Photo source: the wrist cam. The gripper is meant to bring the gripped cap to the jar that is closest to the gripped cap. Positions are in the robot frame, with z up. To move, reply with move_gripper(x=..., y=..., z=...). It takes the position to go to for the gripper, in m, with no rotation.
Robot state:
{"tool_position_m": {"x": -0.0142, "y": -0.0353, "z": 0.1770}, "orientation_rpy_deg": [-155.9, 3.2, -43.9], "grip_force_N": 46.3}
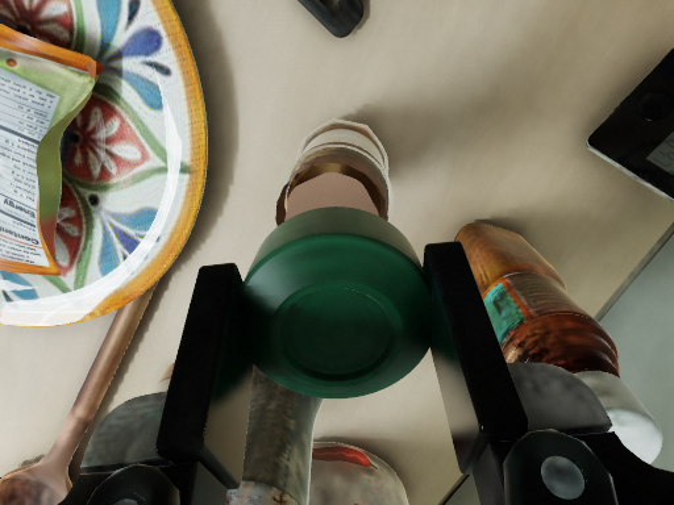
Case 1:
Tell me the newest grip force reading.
46.3 N
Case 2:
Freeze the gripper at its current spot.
move_gripper(x=-0.0142, y=-0.0353, z=0.1770)
